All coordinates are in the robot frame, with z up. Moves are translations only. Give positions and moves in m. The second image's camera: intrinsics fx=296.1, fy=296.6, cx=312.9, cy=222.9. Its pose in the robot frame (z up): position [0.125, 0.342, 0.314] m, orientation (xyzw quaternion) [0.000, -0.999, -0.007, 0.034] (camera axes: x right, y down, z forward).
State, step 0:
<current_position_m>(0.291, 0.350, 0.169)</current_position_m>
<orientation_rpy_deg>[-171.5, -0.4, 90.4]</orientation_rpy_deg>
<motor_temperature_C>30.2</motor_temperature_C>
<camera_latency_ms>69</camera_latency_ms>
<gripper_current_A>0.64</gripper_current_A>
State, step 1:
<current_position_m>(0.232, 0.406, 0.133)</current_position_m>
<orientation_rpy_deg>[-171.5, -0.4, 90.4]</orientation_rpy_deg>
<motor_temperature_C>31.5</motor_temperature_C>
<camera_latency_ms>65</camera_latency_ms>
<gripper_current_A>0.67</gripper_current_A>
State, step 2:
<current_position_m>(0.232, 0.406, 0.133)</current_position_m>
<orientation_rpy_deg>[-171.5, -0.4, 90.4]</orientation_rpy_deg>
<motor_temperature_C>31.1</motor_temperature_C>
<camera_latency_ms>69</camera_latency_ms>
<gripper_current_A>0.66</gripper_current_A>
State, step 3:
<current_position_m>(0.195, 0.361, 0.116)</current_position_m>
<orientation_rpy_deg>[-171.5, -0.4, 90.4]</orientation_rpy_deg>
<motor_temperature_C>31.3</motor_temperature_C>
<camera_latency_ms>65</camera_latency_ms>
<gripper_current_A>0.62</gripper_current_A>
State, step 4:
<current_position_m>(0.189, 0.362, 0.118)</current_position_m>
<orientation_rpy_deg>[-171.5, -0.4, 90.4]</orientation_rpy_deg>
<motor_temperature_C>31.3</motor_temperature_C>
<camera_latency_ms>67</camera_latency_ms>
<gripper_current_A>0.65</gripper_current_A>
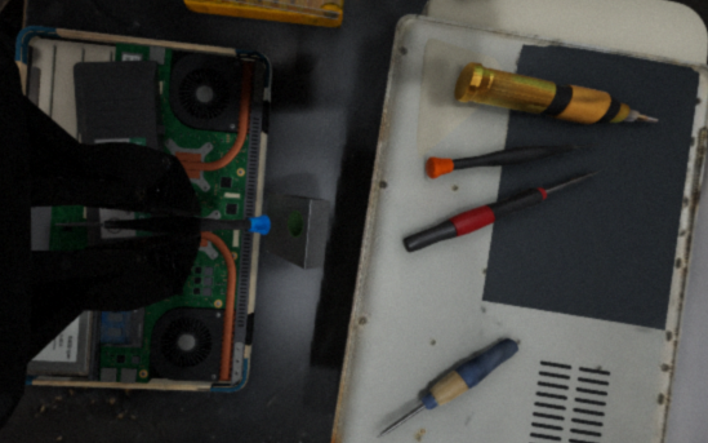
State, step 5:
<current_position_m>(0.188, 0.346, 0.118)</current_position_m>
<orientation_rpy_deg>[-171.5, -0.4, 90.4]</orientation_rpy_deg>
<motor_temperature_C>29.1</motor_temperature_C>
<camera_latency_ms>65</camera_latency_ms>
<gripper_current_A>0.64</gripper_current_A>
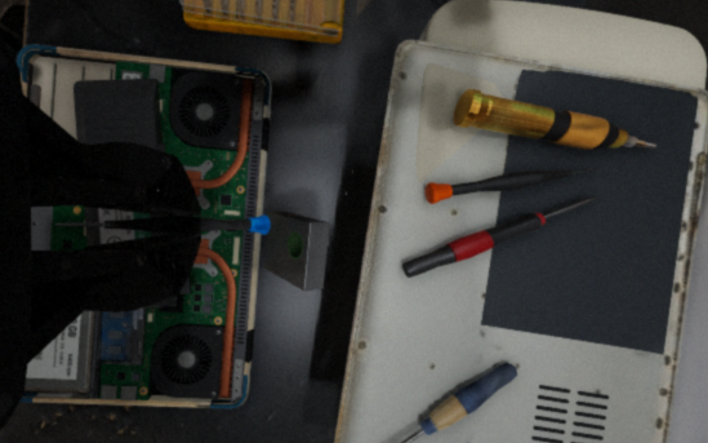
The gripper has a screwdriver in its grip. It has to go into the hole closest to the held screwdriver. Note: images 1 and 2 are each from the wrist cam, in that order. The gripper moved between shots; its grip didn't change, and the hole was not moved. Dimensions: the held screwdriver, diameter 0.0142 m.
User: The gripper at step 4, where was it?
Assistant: (0.189, 0.362, 0.118)

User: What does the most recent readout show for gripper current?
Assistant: 0.64 A

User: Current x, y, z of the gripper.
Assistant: (0.188, 0.346, 0.118)
